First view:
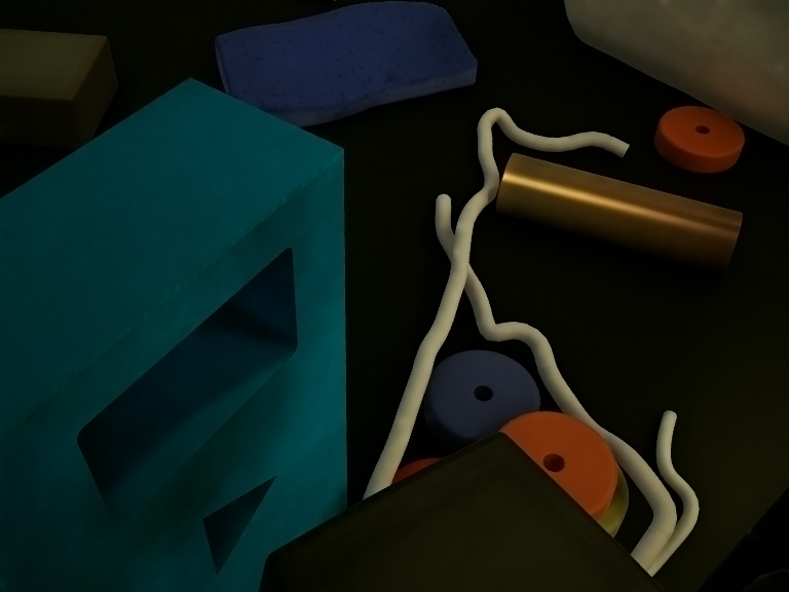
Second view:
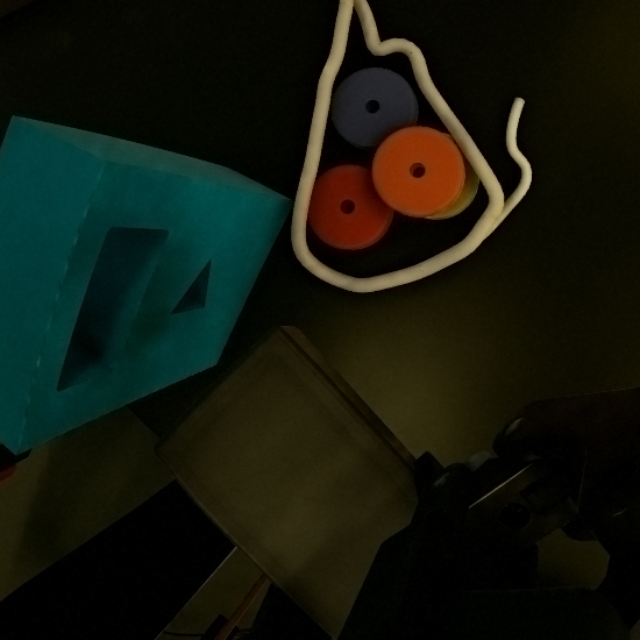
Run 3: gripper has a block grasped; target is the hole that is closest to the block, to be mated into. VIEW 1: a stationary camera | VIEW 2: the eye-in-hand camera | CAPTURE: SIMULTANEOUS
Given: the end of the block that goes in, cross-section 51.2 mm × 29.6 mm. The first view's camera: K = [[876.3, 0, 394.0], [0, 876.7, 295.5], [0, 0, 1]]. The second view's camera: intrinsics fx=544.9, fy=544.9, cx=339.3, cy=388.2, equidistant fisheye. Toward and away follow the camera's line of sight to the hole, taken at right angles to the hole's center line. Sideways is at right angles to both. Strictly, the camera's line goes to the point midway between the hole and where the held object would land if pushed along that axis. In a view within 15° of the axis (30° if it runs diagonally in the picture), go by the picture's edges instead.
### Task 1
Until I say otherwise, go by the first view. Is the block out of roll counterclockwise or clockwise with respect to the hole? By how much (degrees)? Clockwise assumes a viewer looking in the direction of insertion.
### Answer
13 degrees clockwise
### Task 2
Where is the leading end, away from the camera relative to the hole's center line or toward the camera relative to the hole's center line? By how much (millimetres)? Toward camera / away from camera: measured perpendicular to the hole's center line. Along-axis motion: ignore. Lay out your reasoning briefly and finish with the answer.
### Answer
The first view: leading end at [373, 532], hole at [205, 384]
The second view: leading end at [223, 381], hole at [112, 308]
Let g be the gap along the axis, d the offset away from the first view's camera, and s the offset downward in the first view
s ≈ 5.8 mm
In the first view it looks 37.1 mm out along the axis: 0.87 g + 0.48 d - 0.01 s = 37.1
In the second view it looks 0.2 mm across the axis (down is positive): -0.77 d + 0.64 s = 0.2
Solving: g = 40.2 mm, d = 4.6 mm
=> 4.6 mm away
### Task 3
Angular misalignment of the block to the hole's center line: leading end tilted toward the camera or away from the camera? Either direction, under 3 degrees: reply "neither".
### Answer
Away
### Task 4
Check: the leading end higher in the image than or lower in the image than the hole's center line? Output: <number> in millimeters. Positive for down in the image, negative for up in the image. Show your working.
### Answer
Leading end at [373, 532], hole at [205, 384]
Gap along the axis ≈ 40.1 mm
Pushed straight in, it lands at [197, 417]
Its miss has a component of 32.1 px down in the image
Scale that way ≈ 5.58 px/mm
Offset = 32.1 / 5.58 = 5.8 mm
=> +5.8
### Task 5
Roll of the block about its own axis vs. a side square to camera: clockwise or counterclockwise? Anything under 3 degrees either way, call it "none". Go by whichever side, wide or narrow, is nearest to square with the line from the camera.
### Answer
Clockwise
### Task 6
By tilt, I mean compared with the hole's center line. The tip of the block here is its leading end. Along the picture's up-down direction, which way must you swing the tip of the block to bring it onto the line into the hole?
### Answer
Downward
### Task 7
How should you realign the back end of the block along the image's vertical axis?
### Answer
Tilt it up
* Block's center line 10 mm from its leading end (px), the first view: [410, 578]
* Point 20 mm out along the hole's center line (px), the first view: [291, 438]
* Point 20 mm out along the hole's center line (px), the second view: [161, 341]
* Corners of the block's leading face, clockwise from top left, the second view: [146, 447], [275, 321], [294, 323], [183, 428]
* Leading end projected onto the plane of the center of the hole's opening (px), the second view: [121, 315]
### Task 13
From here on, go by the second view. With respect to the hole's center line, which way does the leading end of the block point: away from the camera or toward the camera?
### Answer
Toward
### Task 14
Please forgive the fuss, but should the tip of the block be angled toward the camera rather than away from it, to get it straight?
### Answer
No
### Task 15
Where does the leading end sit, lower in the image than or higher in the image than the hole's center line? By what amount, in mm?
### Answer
0.2 mm lower
